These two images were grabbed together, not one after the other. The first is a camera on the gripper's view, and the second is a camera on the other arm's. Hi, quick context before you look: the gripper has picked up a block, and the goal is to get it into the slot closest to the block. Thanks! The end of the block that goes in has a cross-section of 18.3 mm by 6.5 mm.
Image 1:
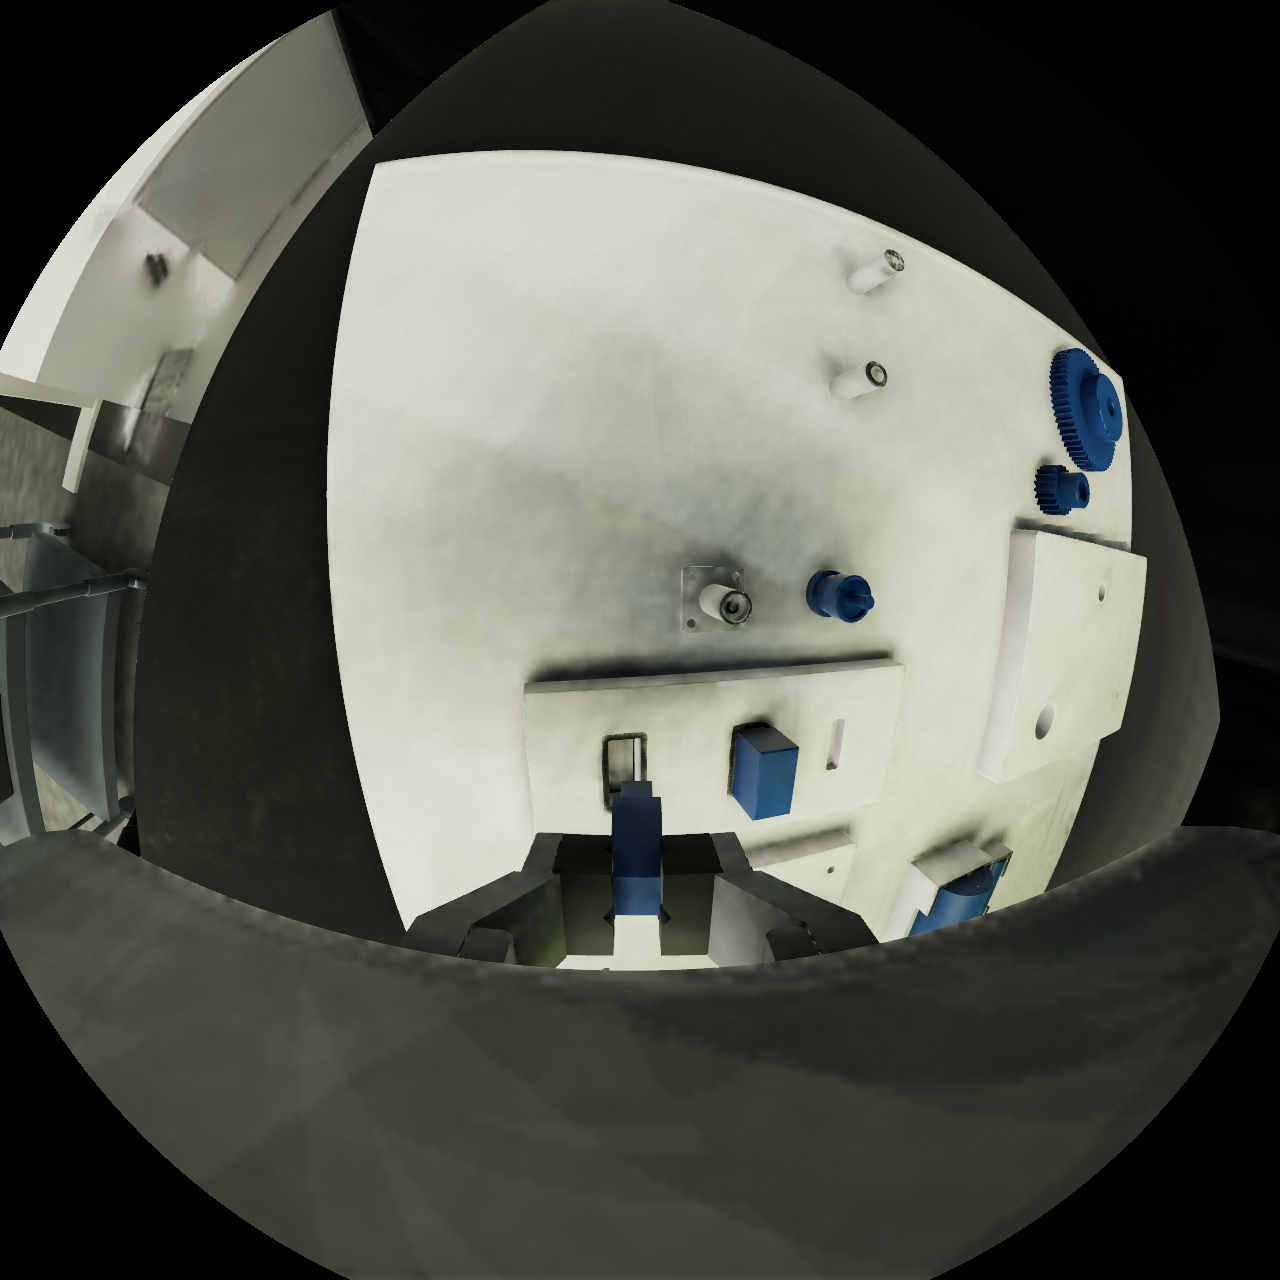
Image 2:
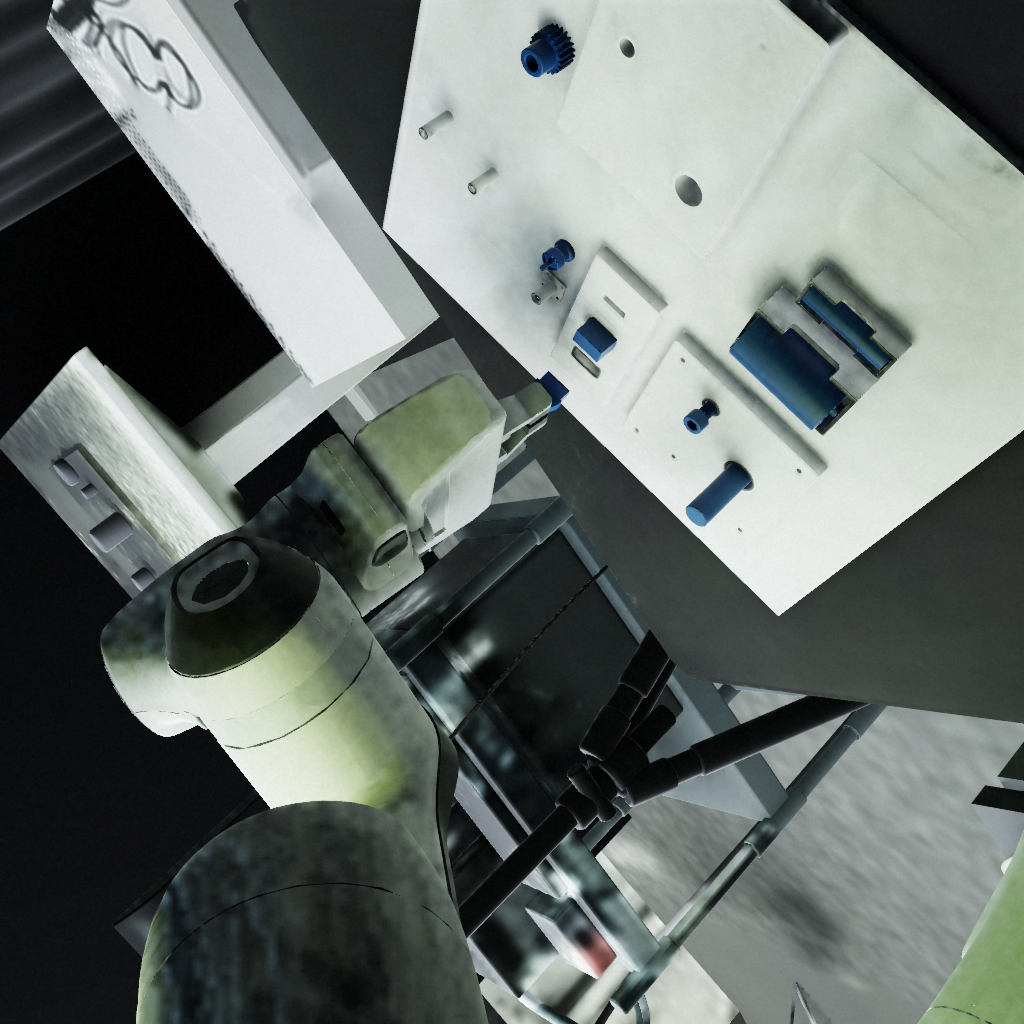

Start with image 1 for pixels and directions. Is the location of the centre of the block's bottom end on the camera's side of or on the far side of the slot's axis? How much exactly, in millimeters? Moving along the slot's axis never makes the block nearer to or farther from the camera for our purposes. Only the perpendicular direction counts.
Camera's side, 2.1 mm

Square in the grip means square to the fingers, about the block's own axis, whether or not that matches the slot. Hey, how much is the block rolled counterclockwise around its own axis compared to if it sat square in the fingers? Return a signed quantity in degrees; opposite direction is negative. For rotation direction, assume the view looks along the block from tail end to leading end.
-0.4

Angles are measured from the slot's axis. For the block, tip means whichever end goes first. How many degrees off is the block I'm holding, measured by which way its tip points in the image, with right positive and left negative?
11.4°

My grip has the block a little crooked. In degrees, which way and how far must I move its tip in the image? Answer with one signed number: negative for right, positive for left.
11.4°

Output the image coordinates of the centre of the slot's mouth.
(625, 774)

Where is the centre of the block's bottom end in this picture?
(636, 815)

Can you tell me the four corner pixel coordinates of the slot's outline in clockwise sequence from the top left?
(607, 740), (641, 737), (641, 805), (609, 809)

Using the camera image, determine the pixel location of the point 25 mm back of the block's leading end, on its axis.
(636, 891)

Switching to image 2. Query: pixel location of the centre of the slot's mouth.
(585, 362)

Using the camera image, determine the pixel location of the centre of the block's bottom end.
(558, 382)

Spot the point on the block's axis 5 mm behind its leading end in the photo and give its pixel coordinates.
(553, 387)

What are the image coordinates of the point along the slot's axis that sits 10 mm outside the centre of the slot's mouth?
(575, 371)

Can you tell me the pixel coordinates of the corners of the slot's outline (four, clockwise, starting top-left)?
(576, 347), (599, 370), (595, 377), (572, 354)

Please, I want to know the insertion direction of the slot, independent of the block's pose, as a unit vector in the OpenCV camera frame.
[0.69, -0.60, 0.40]

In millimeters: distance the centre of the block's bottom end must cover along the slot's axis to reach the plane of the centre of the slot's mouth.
23.0 mm

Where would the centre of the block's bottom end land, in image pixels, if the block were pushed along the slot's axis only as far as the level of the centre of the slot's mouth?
(583, 361)

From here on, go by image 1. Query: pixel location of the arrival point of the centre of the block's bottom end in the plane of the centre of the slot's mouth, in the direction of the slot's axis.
(618, 769)

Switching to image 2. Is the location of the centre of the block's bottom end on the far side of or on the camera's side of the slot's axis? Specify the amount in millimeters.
Far side, 2.1 mm

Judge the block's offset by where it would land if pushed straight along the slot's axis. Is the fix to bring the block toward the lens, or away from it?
Toward the lens, 2.1 mm.

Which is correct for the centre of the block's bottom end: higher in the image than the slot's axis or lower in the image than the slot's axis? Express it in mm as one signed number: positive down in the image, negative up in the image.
-1.3

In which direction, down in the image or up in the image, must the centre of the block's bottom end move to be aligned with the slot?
Down
